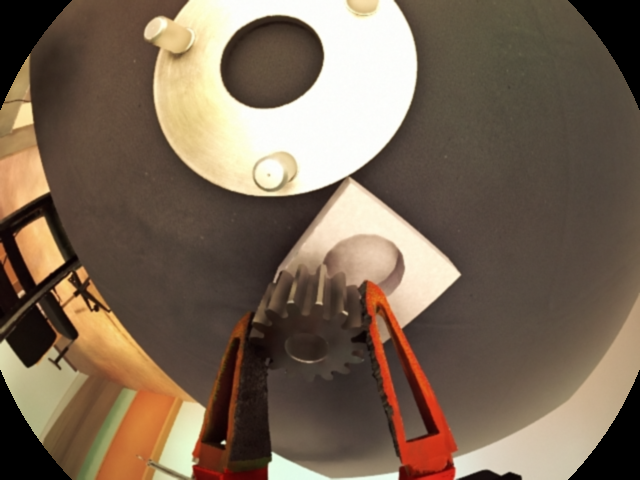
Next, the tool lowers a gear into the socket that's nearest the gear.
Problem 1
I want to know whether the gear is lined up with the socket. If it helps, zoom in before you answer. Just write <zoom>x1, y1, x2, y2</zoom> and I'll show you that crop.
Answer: <zoom>150, 140, 430, 420</zoom>
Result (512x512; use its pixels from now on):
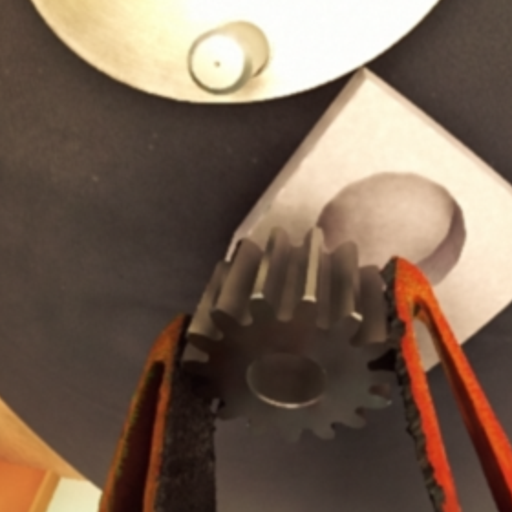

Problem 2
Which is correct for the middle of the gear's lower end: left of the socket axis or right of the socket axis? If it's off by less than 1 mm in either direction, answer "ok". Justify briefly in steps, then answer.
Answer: Leading end at (298, 303), socket at (390, 243)
Gap along the axis ≈ 22.0 mm
Pushed straight in, it lands at (303, 251)
Its miss has a component of 87.3 px left
Scale that way ≈ 3.61 px/mm
Offset = 87.3 / 3.61 = 24.2 mm
Answer: Left

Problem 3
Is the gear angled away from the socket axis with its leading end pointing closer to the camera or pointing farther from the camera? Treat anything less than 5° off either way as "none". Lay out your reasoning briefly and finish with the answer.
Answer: If it were straight, the gear would be seen about 41° from end-on
It's seen about 38° from end-on
Its tail end leans 41 - 38 = 3° closer to the camera, so its leading end points farther from the camera
Answer: none

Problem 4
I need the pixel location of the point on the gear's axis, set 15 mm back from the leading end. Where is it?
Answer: (292, 345)

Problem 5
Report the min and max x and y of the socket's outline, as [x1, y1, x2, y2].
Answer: [313, 172, 466, 301]

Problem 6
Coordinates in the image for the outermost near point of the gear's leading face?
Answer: (289, 224)

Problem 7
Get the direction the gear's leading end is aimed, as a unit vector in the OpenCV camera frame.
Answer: [0.06, -0.37, 0.93]

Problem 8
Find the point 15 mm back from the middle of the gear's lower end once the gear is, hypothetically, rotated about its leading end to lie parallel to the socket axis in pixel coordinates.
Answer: (293, 348)

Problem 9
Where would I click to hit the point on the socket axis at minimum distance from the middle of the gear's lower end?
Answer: (400, 294)
